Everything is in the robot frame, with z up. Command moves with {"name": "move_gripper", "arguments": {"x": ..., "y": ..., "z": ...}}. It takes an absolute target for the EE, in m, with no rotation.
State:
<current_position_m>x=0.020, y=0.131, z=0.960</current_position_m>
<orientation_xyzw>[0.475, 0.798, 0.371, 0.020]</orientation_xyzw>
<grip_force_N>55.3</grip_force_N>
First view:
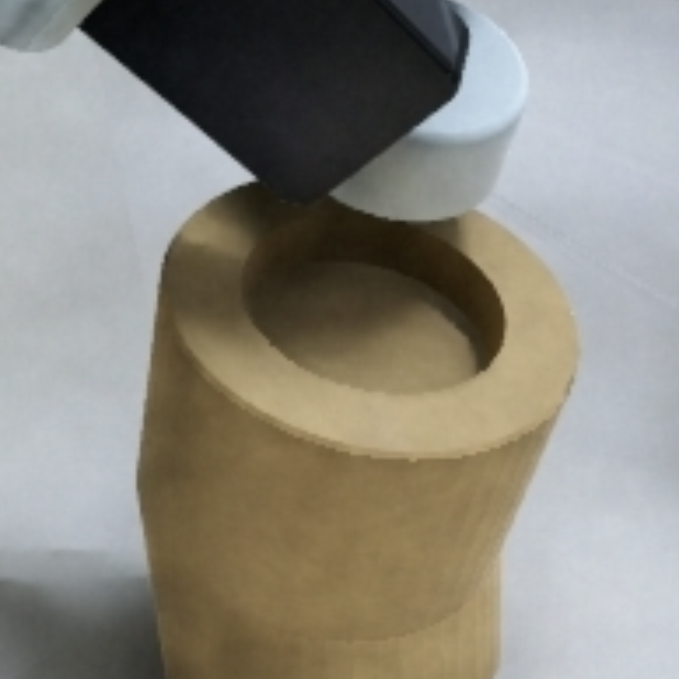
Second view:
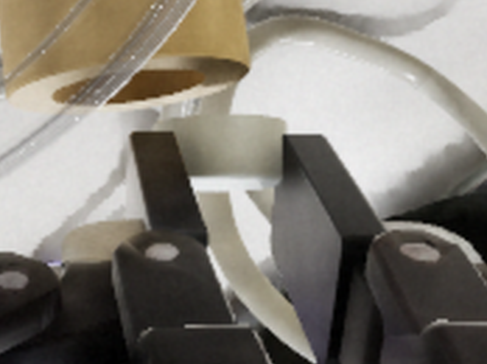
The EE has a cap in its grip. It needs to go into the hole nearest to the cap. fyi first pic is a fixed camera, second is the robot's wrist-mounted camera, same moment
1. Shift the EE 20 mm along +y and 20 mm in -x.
{"name": "move_gripper", "arguments": {"x": 0.000, "y": 0.151, "z": 0.960}}
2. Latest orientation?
[0.475, 0.798, 0.371, 0.020]
